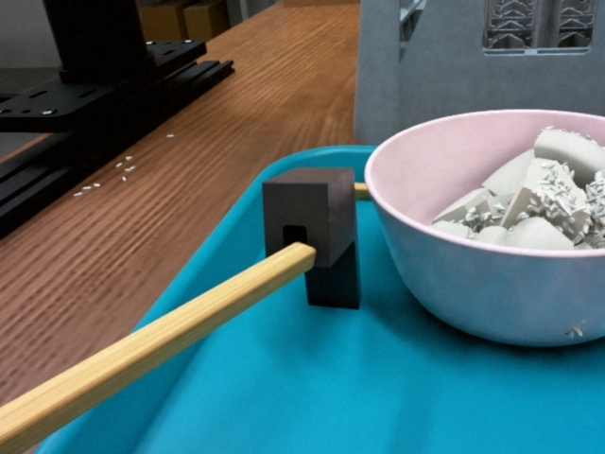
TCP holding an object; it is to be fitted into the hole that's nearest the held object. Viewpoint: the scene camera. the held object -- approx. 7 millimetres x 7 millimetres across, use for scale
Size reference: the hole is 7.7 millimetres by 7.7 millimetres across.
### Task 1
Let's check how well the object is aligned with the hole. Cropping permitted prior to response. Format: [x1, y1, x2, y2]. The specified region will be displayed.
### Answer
[250, 200, 350, 300]
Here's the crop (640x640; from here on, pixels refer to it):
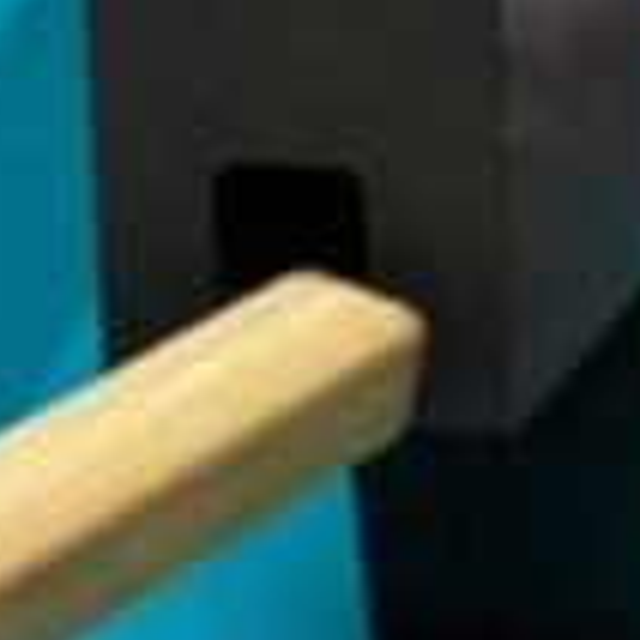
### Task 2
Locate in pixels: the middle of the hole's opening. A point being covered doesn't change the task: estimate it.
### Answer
(289, 243)
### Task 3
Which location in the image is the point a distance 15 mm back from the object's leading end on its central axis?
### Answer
(182, 454)
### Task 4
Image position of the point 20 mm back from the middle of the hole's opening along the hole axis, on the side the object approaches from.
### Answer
(145, 355)
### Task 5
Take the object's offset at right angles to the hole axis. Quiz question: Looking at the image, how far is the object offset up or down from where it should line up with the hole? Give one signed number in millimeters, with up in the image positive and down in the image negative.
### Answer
-3 mm
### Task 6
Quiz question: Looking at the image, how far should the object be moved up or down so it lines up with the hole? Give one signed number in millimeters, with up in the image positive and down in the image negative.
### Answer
+3 mm
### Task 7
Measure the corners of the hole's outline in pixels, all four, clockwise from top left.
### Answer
(211, 162), (363, 168), (368, 325), (217, 317)
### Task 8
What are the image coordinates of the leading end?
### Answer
(358, 348)
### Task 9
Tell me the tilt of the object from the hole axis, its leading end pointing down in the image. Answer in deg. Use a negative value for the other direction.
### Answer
-4
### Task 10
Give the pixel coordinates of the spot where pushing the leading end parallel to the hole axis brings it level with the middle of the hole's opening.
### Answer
(388, 320)
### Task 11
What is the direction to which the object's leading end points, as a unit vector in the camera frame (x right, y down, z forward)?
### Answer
[0.51, -0.27, 0.82]
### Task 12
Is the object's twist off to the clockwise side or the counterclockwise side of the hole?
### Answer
clockwise
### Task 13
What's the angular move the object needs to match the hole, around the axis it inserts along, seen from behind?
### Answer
15 degrees counterclockwise
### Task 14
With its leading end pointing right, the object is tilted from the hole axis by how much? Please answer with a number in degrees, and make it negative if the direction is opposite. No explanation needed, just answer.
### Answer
13
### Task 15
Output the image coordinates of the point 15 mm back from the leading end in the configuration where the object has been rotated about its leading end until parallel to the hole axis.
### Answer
(255, 441)
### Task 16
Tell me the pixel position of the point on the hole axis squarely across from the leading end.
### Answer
(256, 269)
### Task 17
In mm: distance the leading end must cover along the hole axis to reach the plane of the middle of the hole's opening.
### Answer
5 mm
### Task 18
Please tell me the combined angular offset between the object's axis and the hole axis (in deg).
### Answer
14°
